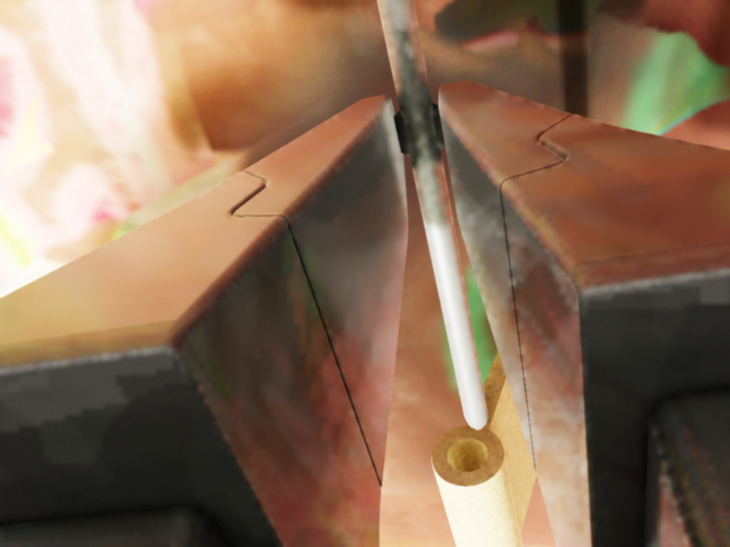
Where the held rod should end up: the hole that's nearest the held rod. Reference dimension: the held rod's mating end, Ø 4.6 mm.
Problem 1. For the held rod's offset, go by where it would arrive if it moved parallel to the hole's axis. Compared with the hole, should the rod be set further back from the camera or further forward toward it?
Further back

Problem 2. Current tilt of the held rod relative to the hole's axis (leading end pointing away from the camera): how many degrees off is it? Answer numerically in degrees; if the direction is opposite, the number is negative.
-1

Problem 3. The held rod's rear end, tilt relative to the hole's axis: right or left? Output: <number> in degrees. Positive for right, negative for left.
1
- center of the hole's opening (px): (467, 454)
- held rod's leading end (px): (478, 426)
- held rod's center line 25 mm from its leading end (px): (461, 337)
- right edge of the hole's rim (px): (487, 450)
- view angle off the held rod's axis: 38 degrees
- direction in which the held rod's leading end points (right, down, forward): [0.21, 0.74, 0.64]
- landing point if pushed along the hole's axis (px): (485, 460)
